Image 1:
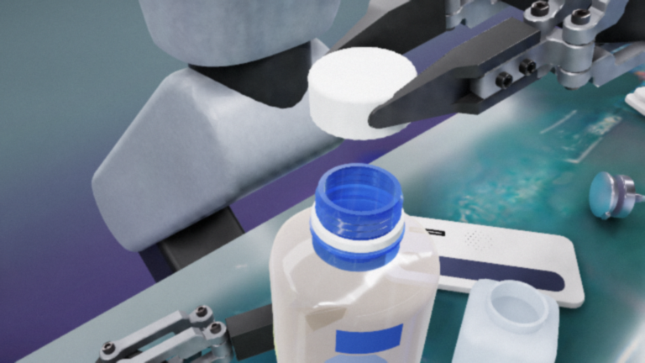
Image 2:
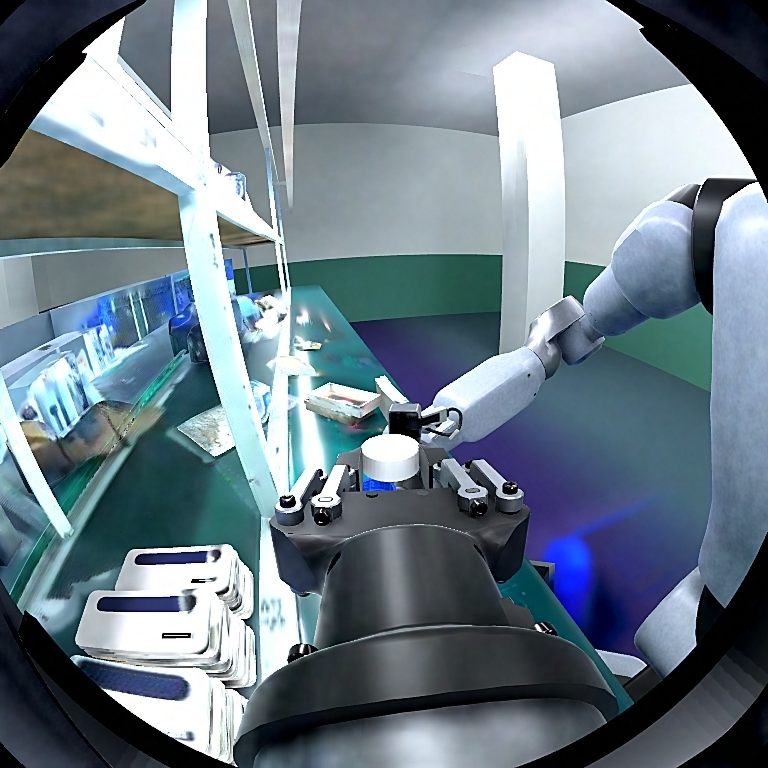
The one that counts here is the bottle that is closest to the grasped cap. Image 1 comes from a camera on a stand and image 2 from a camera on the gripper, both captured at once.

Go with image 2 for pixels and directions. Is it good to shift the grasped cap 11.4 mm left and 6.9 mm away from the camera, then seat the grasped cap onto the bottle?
No. Tilt the grasped cap's rear end 5° toward the camera, pivoting on its leading end. Then make that move, and slide it straight on.
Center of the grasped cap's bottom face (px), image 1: (362, 109)
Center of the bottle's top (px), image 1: (359, 187)
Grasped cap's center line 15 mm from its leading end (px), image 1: (362, 71)
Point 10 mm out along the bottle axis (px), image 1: (361, 165)
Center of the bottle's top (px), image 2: (374, 490)
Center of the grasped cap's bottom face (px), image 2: (390, 466)
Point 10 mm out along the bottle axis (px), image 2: (374, 479)
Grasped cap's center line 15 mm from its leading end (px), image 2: (390, 446)
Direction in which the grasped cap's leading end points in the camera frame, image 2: [0.03, 0.96, 0.29]
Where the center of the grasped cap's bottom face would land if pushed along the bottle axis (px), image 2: (391, 496)
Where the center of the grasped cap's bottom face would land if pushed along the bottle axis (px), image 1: (358, 165)
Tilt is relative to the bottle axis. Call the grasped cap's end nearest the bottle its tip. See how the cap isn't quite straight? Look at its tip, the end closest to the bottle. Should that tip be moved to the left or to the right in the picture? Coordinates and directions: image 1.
Left
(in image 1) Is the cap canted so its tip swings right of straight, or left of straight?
Right
